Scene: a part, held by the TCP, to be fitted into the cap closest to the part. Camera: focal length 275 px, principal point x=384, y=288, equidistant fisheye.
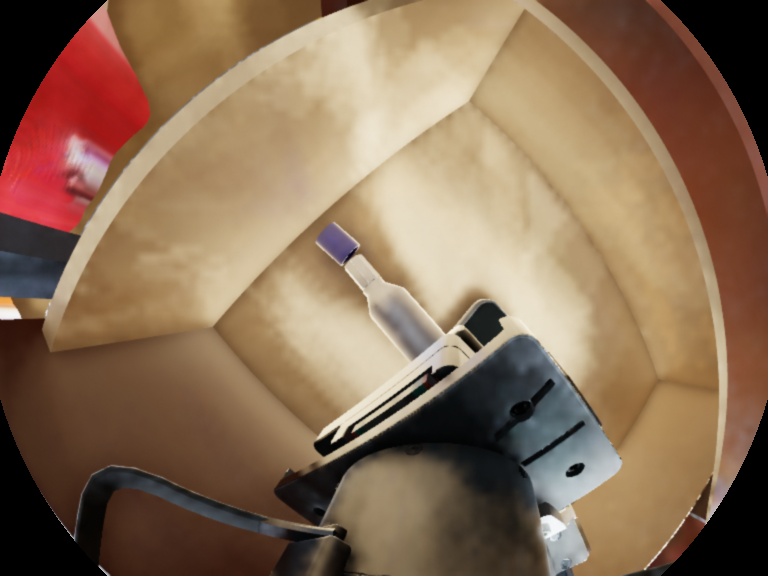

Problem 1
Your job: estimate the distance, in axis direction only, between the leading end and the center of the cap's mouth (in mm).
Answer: 4.8
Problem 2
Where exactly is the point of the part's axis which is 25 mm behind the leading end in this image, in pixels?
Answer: x=379, y=292
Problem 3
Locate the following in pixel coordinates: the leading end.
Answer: x=353, y=262
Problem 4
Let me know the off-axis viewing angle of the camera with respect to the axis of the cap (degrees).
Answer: 83
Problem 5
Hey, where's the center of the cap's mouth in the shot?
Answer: x=350, y=255
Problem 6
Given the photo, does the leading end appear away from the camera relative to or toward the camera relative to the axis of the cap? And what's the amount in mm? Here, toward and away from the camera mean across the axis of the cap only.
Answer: Hard to tell from this view: somewhere between 8.0 mm toward and 12.0 mm away. I'd look again from closer, or from another side.
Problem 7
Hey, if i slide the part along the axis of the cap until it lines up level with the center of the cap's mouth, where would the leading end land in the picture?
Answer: x=347, y=256
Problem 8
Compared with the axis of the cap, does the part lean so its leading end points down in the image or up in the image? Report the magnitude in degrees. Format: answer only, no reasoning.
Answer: 7° up
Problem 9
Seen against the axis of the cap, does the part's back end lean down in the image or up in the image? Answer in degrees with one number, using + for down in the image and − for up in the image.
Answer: 7
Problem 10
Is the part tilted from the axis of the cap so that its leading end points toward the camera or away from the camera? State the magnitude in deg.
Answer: 15° away
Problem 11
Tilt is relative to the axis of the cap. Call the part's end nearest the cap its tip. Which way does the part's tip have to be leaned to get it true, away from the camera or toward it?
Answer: Toward
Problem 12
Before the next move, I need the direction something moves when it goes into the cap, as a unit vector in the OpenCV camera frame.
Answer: [-0.75, -0.66, -0.04]
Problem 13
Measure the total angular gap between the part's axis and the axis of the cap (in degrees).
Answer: 17
